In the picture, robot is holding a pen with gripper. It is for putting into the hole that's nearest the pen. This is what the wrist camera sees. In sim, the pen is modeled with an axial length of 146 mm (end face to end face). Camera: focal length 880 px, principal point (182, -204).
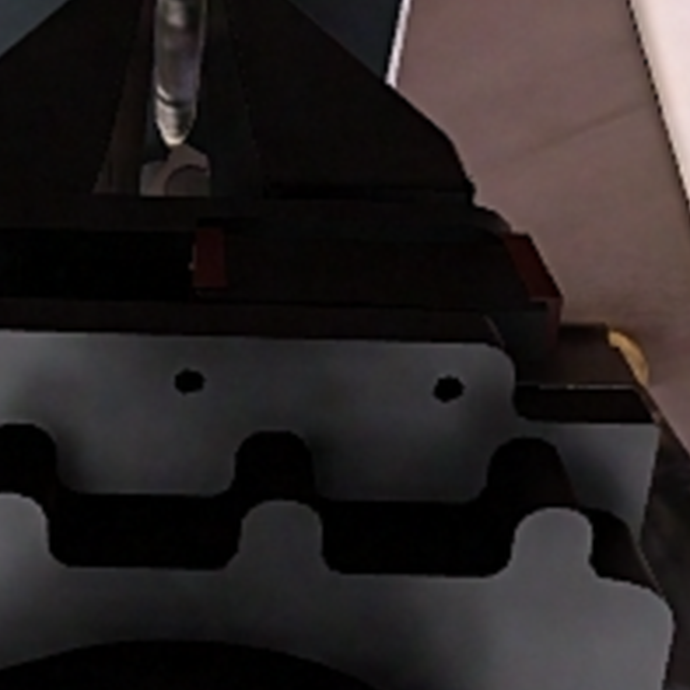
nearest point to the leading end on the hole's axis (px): (196, 136)
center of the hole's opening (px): (191, 192)
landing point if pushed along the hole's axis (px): (171, 197)
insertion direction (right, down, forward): [-0.03, 0.75, 0.66]
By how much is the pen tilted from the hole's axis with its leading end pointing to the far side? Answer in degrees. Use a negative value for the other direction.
+5
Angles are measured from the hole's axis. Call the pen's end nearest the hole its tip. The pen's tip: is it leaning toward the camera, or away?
away
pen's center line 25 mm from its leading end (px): (176, 98)
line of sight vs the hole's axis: 24°
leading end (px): (173, 141)
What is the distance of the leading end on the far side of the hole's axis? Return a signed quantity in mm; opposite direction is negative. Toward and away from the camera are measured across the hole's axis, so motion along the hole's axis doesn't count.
-2
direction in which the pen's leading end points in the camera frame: [-0.03, 0.69, 0.73]
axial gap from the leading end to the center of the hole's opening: 32 mm
